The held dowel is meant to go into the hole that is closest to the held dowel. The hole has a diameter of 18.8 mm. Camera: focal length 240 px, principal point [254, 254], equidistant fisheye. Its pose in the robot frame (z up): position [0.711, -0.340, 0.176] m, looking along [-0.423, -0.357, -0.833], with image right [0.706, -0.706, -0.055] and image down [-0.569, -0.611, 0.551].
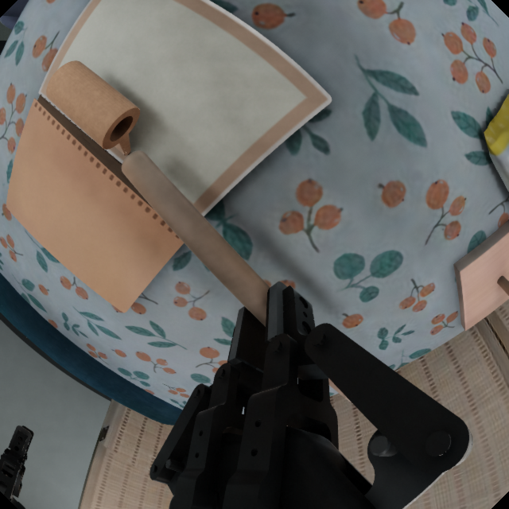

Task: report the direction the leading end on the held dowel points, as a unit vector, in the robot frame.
[-0.02, 0.96, -0.28]
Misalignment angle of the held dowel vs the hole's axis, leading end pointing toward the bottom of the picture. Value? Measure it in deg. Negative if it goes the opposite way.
-6
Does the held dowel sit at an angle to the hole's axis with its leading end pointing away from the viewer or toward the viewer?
away
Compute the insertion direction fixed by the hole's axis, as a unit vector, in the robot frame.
[0.00, 1.00, 0.00]
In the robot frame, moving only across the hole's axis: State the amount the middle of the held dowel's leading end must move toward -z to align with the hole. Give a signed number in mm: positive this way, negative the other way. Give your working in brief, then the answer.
Move toward the bottom of the picture ≈ -9.5 mm, along [-0.89, 0.00, 0.45]
Move away from the viewer ≈ 4.5 mm, along [-0.45, 0.00, -0.89]
z: -9.5 × 0.45 + 4.5 × -0.89 = -8.3 mm
Answer: 8.3
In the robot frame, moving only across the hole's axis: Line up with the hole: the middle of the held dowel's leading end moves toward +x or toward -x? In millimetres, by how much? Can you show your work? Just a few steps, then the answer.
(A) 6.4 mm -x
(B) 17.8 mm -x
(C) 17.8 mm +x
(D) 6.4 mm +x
Move toward the bottom of the picture ≈ -9.5 mm, along [-0.89, 0.00, 0.45]
Move away from the viewer ≈ 4.5 mm, along [-0.45, 0.00, -0.89]
x: -9.5 × -0.89 + 4.5 × -0.45 = 6.4 mm
Answer: D
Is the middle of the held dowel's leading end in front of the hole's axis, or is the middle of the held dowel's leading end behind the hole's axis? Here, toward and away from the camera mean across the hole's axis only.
in front
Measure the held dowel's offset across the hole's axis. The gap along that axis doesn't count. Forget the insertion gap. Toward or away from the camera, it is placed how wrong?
Too much toward the camera
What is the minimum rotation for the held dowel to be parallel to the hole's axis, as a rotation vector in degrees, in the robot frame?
[16, 0, -1]
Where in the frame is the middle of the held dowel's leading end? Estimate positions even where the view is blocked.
[130, 158]
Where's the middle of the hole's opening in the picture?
[121, 128]
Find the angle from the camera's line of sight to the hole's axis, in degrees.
67
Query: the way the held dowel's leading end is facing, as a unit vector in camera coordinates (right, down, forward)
[-0.68, -0.73, -0.10]
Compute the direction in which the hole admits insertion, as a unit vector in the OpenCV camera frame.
[-0.71, -0.61, -0.36]
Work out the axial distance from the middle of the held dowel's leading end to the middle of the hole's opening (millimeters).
18.6
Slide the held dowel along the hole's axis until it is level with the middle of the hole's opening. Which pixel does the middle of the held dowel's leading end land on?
[108, 139]
